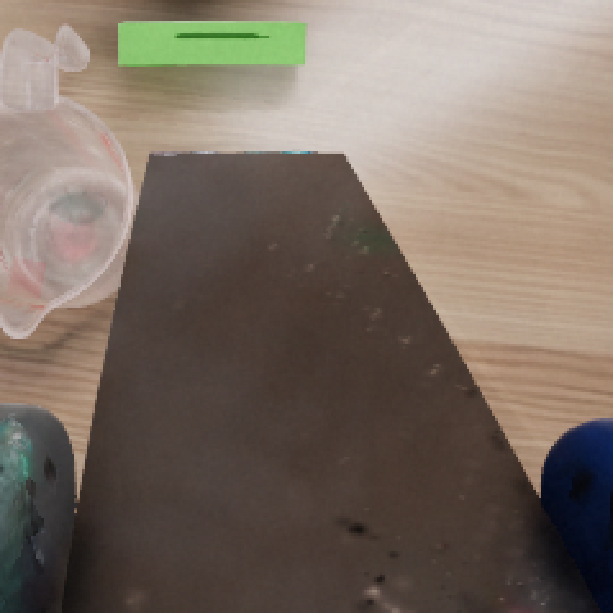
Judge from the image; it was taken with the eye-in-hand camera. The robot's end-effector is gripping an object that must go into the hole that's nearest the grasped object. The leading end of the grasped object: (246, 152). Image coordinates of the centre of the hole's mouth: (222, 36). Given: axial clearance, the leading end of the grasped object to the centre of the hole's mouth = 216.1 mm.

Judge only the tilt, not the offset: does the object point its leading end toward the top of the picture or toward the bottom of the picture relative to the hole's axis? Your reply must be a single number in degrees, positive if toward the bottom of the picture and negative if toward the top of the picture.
-4
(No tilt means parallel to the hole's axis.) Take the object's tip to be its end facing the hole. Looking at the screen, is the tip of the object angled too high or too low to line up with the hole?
Too high
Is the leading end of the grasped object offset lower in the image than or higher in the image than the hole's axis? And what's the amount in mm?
lower, 15.2 mm
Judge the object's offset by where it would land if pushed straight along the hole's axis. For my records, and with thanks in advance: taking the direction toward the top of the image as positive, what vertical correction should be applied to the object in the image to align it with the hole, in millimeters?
+15.2 mm
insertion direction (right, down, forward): [-0.13, -0.31, 0.94]
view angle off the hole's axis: 3°
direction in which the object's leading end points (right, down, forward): [-0.16, -0.38, 0.91]
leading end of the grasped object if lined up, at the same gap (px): (225, 85)
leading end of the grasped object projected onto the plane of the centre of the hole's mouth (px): (232, 67)
